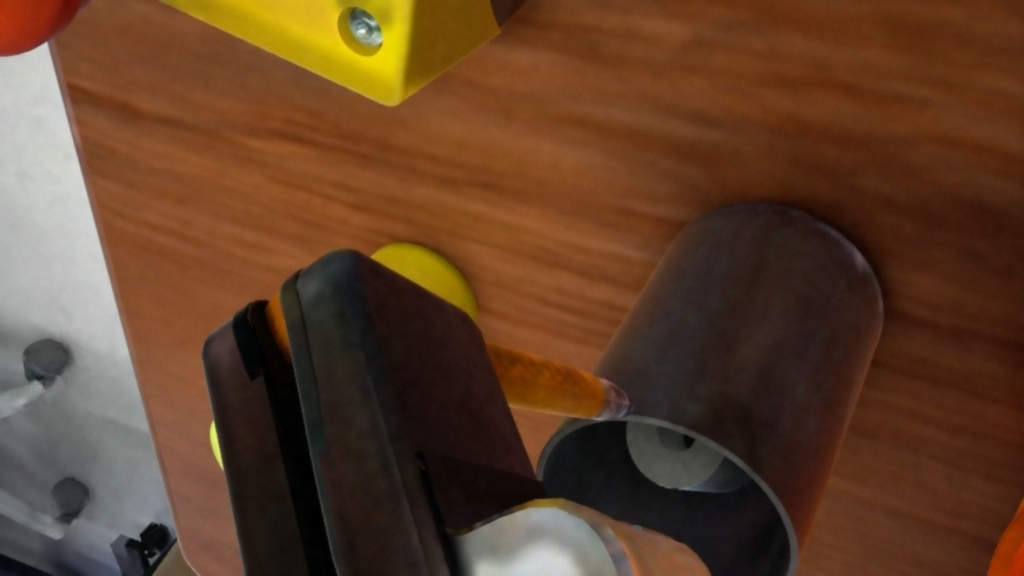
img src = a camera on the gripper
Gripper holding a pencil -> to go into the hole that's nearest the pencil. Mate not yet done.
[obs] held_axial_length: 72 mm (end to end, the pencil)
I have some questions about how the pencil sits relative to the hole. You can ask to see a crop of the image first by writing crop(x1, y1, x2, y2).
crop(470, 176, 870, 576)
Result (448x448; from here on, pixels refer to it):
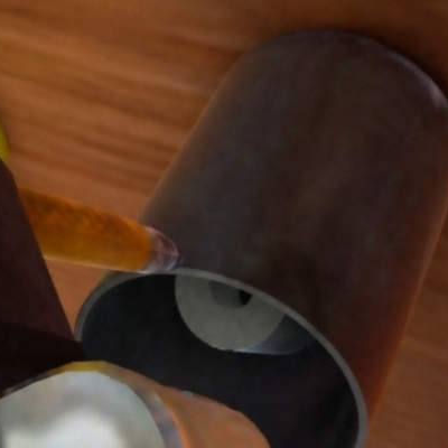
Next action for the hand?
Tilt the pencil's back end 4 degrees farther from the camera, pivoting on its leading end. Shift the pencil 2 mm down in the image and 6 mm farther from the camera. Then slide it straight in.
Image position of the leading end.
(171, 256)
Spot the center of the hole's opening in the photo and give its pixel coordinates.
(231, 285)
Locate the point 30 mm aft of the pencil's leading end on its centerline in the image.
(58, 229)
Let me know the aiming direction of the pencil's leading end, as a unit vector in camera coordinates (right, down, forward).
[0.47, 0.18, 0.87]
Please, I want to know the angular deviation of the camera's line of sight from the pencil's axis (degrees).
23 degrees
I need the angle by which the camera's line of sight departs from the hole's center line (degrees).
24 degrees
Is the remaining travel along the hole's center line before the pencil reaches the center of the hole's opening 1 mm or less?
no
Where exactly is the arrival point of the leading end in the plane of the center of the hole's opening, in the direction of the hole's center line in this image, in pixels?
(271, 278)
